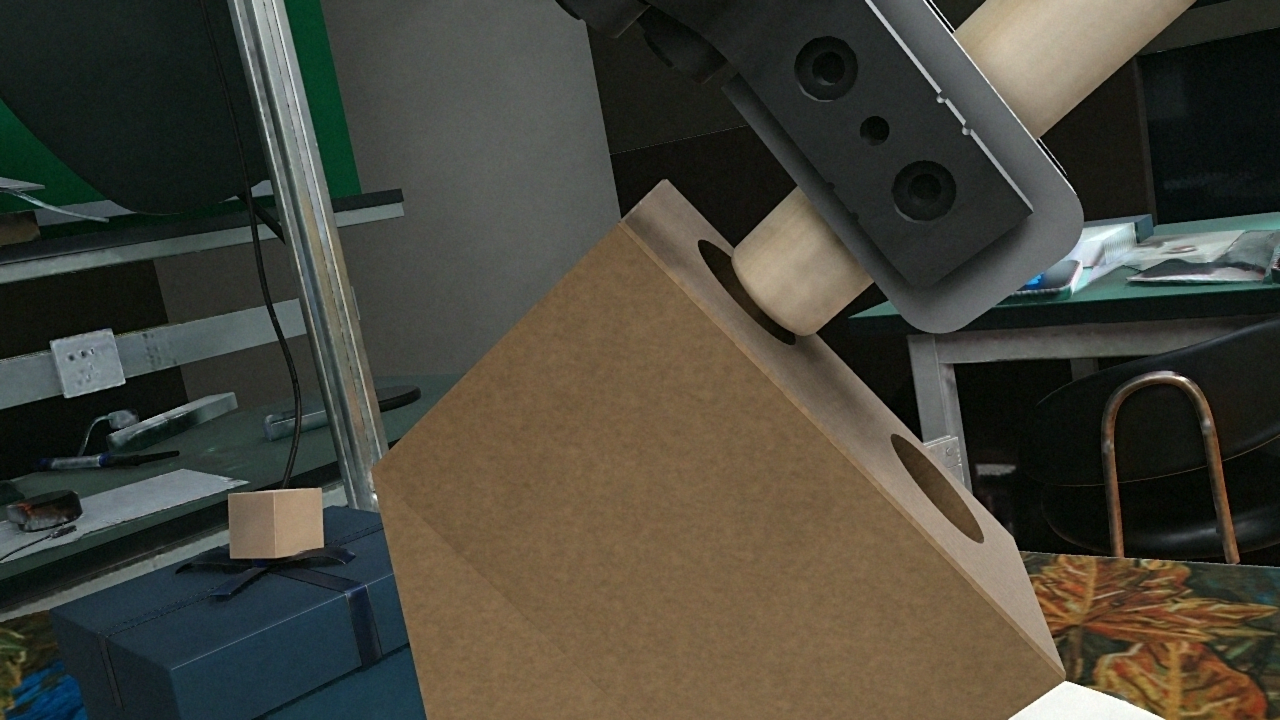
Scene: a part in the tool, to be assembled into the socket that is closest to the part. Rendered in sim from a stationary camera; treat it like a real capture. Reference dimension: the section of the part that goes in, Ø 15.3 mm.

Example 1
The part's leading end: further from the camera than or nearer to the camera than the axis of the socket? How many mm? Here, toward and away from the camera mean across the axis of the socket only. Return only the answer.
1.9 mm nearer
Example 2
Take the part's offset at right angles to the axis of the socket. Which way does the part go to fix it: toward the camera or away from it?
Away from the camera, 1.9 mm.
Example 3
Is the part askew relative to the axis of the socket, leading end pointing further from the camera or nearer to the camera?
Further
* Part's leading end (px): (768, 296)
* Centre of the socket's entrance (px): (747, 291)
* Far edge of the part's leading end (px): (779, 285)
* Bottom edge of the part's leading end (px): (808, 339)
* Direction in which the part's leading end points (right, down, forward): [-0.66, 0.63, 0.40]
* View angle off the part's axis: 73°
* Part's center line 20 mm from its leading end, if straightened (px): (887, 188)
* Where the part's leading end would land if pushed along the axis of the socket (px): (757, 306)
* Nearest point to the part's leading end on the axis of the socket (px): (758, 281)
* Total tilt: 6°
